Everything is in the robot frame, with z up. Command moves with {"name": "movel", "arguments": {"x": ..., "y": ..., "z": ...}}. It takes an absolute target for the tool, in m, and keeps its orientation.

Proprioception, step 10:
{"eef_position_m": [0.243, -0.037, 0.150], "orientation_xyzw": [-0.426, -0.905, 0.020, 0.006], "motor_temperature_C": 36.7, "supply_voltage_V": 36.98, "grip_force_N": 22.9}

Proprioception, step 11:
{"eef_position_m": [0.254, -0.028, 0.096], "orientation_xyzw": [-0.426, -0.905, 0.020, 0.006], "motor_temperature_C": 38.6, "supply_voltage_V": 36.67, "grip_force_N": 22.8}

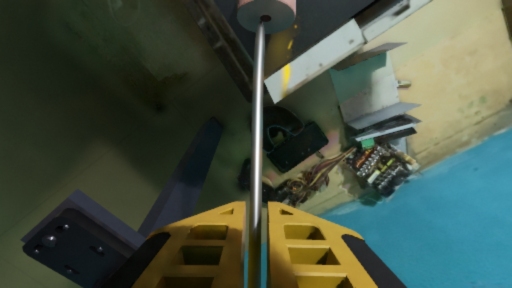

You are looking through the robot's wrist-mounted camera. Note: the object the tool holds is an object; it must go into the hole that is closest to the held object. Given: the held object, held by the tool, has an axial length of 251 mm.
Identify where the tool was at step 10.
[0.243, -0.037, 0.150]
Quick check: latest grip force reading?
22.8 N
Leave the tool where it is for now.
{"name": "movel", "arguments": {"x": 0.254, "y": -0.028, "z": 0.096}}
